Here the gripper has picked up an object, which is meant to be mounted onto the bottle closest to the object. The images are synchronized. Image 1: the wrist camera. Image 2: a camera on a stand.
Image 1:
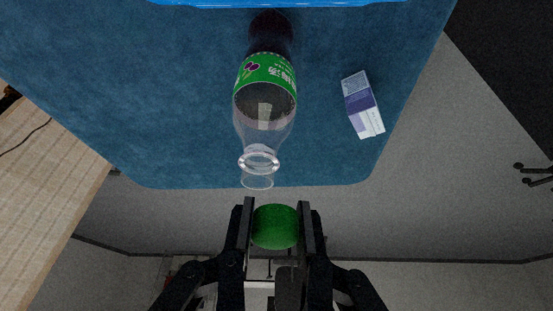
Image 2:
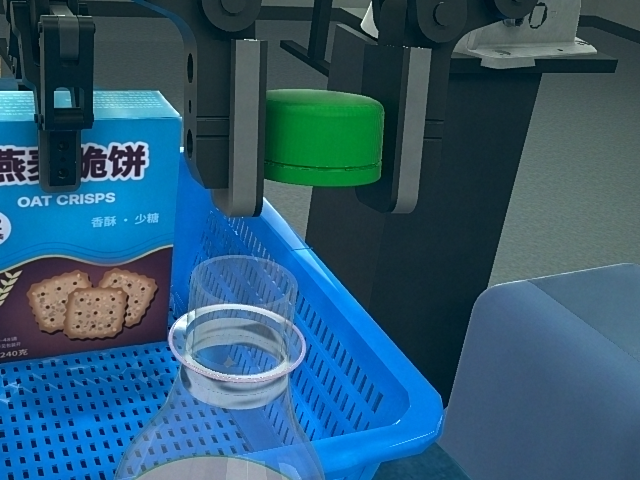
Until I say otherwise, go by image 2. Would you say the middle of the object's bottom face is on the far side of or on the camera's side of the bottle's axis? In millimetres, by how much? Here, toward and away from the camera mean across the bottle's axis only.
Far side, 8.0 mm
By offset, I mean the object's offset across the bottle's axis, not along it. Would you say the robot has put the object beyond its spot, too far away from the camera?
Yes
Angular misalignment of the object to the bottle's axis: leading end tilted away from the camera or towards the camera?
Towards
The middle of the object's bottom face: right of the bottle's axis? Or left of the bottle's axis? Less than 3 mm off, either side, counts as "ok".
Right
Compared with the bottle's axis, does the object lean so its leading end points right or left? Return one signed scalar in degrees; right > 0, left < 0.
4
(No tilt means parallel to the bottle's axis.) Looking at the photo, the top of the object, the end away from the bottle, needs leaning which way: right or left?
right
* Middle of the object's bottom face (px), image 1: (275, 216)
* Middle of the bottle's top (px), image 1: (257, 182)
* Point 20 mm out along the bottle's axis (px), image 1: (254, 208)
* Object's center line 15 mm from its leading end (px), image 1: (274, 237)
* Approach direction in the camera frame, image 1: [0.03, -0.82, 0.58]
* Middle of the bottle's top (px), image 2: (244, 280)
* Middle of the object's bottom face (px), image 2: (313, 172)
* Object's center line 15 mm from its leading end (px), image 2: (317, 106)
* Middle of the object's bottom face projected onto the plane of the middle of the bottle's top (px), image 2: (299, 270)
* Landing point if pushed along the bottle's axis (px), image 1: (276, 182)
